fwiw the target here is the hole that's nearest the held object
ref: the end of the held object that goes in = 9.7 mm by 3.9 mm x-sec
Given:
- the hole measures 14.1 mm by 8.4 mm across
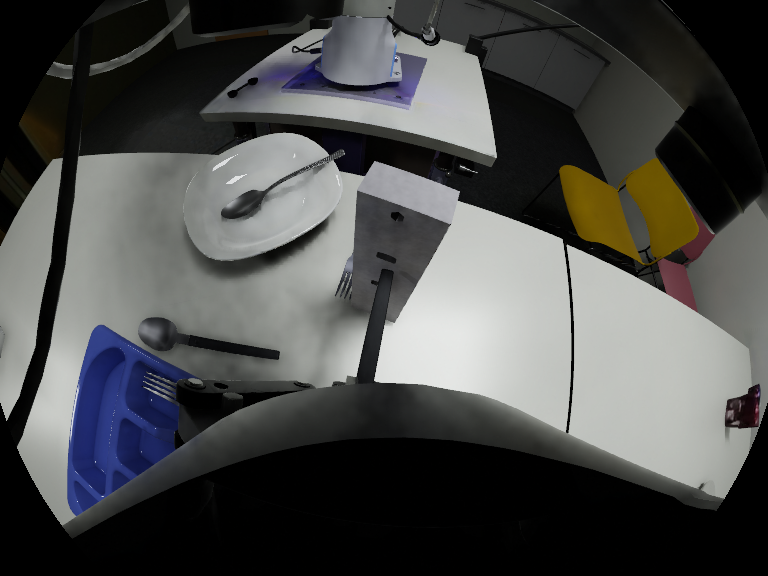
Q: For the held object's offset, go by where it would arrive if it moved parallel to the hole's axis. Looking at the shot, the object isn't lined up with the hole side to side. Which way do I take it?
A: Left
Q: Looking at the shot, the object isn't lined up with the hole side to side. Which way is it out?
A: Right
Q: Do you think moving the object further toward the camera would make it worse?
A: No
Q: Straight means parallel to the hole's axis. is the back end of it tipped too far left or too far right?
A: right
